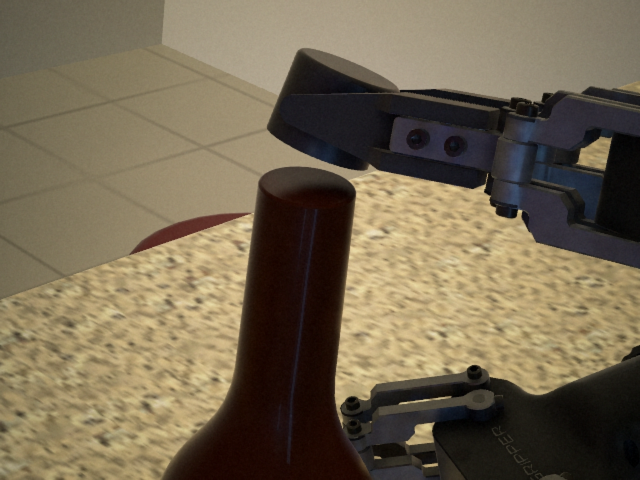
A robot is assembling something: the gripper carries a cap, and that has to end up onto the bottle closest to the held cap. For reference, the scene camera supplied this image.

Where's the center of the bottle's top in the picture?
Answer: (307, 185)

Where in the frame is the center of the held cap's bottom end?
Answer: (317, 146)

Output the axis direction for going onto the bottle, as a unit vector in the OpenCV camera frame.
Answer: [-0.11, 0.89, 0.44]

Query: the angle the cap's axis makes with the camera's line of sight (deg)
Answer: 79°

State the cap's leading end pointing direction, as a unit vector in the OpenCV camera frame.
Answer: [-0.38, 0.89, 0.25]

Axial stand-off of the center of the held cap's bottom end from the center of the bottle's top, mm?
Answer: 10.4 mm

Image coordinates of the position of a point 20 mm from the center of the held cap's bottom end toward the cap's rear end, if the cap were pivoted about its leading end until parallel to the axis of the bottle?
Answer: (325, 80)

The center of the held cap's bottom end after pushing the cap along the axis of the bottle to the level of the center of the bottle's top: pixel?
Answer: (313, 180)

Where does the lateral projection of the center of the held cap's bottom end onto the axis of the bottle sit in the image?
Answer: (311, 151)

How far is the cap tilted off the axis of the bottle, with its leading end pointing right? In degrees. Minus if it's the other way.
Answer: -15

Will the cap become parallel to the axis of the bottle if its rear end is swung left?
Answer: yes

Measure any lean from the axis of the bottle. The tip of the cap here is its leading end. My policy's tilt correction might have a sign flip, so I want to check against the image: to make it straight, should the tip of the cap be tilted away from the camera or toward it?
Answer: The tip should be tilted away from the camera.

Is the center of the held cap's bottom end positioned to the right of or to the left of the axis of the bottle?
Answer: right

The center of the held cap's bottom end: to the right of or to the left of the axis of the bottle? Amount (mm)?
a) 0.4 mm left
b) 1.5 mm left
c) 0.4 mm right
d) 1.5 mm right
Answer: d

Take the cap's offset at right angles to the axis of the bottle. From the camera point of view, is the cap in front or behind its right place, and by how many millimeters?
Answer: Behind, 3.8 mm
